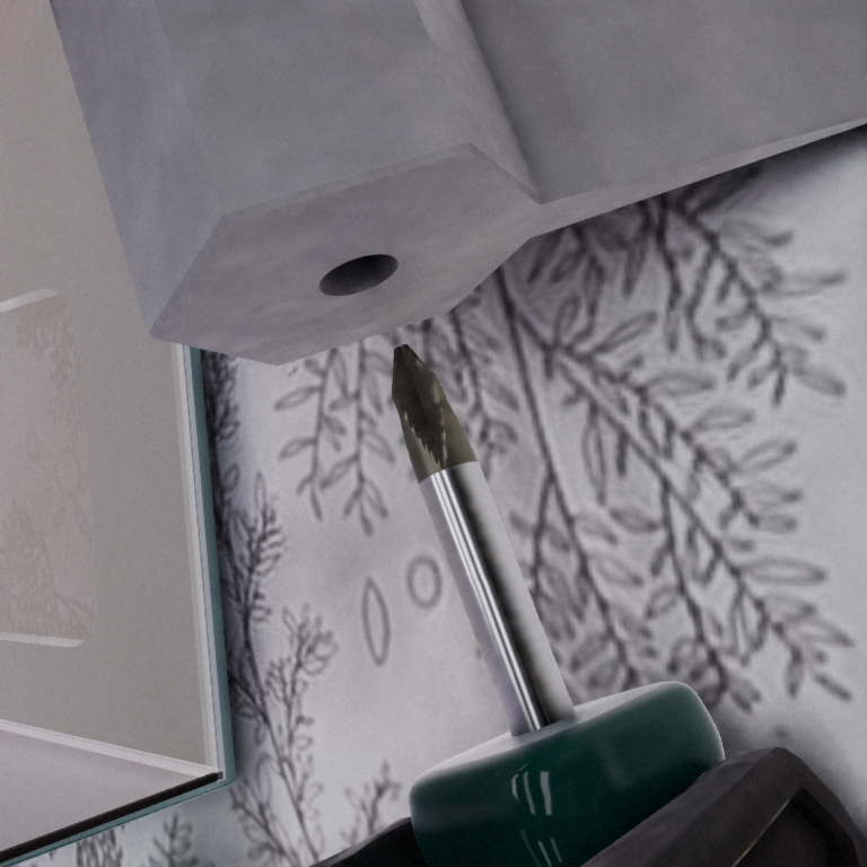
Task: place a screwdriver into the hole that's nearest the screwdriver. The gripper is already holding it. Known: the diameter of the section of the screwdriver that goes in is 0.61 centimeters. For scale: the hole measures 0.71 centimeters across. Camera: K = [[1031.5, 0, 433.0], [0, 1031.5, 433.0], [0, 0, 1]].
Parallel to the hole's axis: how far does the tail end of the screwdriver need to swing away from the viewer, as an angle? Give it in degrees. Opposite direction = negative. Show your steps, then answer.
If it were straight, the screwdriver would be seen about 71° from end-on
It's seen about 72° from end-on
Its tail end leans 72 - 71 = 1° away from the viewer, so its leading end points toward the viewer
=> -1
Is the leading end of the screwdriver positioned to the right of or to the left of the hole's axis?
Right
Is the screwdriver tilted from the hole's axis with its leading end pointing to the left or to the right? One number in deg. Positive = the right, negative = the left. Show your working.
Leading end at (401, 347)
30 mm back along its center line: (512, 643)
If it were straight, that would be at (507, 645)
The difference has a component of 5.5 px to the right
At about 11.04 px/mm, that's 5.5 / 11.04 = 0.5 mm
Its tail end leans asin(0.5 / 30) = 1° that way, so its leading end points to the left
=> -1
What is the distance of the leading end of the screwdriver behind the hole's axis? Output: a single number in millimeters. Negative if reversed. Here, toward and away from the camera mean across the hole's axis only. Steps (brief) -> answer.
Leading end at (401, 347), hole at (358, 275)
Gap along the axis ≈ 2.8 mm
Pushed straight in, it lands at (391, 321)
Its miss has a component of 54.1 px away from the viewer
Scale that way ≈ 4.03 px/mm
Offset = 54.1 / 4.03 = 13.4 mm
=> 13.4
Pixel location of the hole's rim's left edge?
(319, 289)
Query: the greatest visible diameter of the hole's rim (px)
83 px
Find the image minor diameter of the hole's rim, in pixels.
33 px
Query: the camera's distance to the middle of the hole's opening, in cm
8.9 cm
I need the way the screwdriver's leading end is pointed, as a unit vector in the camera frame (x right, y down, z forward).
[-0.35, -0.91, 0.22]
